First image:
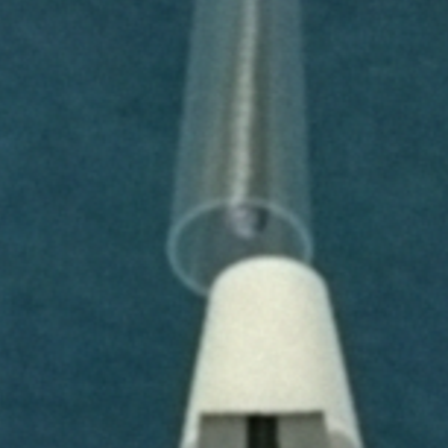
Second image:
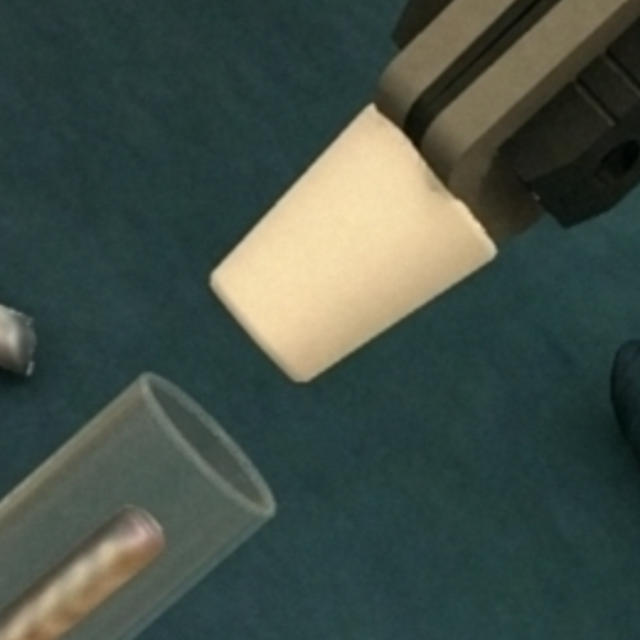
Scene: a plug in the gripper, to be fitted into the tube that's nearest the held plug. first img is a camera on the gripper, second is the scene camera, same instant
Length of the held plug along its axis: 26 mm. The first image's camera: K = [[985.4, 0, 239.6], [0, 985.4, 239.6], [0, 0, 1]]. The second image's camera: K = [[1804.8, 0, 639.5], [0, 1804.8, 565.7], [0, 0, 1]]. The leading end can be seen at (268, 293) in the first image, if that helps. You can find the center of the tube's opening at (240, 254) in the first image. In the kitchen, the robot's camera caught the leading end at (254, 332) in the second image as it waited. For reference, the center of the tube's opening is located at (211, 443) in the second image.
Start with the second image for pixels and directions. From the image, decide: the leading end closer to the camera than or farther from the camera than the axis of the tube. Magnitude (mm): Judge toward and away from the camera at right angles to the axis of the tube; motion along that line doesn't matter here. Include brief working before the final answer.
The second image: leading end at (254, 332), tube at (211, 443)
The first image: leading end at (268, 293), tube at (240, 254)
Let g be the gap along the axis, d the offset away from the second image's camera, and s the offset downward in the second image
s ≈ -5.7 mm
In the second image it looks 11.7 mm out along the axis: 0.98 g + 0.2 d = 11.7
In the first image it looks 3.9 mm across the axis (right is positive): 0.53 d - 0.85 s = 3.9
Solving: g = 12.3 mm, d = -1.8 mm
Answer: Closer, 1.8 mm
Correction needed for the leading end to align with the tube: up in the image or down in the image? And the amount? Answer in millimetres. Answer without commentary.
Down, 5.7 mm
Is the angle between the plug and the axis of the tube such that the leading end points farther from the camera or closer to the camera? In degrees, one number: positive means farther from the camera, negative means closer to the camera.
-4
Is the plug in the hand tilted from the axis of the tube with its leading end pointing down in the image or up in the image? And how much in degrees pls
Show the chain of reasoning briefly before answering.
Leading end at (254, 332)
20 mm back along its center line: (394, 214)
If it were straight, that would be at (390, 209)
The difference has a component of 6.0 px down in the image
At about 9.43 px/mm, that's 6.0 / 9.43 = 0.6 mm
Its tail end leans asin(0.6 / 20) = 2° that way, so its leading end points up in the image
Answer: Up, 2 degrees
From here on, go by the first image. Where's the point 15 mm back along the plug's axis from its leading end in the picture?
(270, 385)
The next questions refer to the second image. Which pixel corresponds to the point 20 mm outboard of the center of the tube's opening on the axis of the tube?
(344, 323)
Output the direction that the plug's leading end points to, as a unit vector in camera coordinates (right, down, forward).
[-0.76, 0.65, 0.00]
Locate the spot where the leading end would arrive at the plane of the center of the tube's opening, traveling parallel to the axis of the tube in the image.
(172, 406)
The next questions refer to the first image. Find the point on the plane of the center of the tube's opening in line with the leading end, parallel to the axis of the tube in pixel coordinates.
(268, 232)
